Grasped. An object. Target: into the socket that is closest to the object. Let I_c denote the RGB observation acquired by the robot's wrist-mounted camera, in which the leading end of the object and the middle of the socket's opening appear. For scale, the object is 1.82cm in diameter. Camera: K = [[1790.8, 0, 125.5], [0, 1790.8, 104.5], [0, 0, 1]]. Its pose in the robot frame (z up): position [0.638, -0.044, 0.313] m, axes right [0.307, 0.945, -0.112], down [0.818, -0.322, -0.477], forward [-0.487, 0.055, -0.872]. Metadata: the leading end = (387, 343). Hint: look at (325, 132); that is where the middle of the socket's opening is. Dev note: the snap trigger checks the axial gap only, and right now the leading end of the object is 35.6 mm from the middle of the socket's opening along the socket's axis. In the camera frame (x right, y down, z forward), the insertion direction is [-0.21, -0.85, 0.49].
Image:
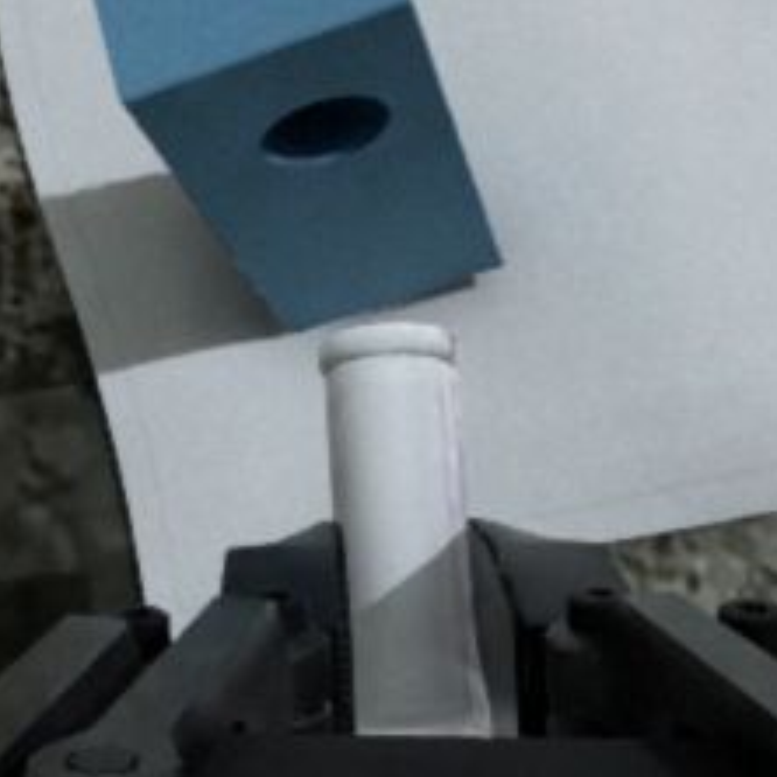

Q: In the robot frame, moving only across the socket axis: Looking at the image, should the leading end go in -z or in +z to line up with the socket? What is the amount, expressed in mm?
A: -z, 6.4 mm
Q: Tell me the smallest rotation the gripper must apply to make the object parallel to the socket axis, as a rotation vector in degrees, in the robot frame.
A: [0, -4, 12]
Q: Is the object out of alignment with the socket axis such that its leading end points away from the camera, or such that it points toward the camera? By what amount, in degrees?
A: Toward, 3°
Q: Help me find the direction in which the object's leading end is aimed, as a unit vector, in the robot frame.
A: [-0.95, 0.30, 0.07]
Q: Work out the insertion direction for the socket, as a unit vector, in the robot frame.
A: [-1.00, 0.10, 0.00]
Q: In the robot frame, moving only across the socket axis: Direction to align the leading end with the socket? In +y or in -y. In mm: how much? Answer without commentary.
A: +y, 1.3 mm
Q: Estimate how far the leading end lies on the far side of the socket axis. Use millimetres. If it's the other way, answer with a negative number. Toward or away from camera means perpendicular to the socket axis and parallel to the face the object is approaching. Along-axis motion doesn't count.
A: -6.5
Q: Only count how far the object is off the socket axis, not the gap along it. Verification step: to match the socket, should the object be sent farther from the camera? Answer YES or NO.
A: YES
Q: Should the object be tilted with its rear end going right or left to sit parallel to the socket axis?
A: Right
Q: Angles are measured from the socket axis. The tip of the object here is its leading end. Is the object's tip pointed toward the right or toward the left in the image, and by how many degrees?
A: Toward the right, 13°
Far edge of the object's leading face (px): (394, 362)
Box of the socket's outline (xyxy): [260, 95, 390, 166]
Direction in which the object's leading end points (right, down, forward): [-0.01, -0.91, 0.42]
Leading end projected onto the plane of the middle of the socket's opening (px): (315, 113)
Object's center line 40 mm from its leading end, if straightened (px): (482, 645)
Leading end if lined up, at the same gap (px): (396, 357)
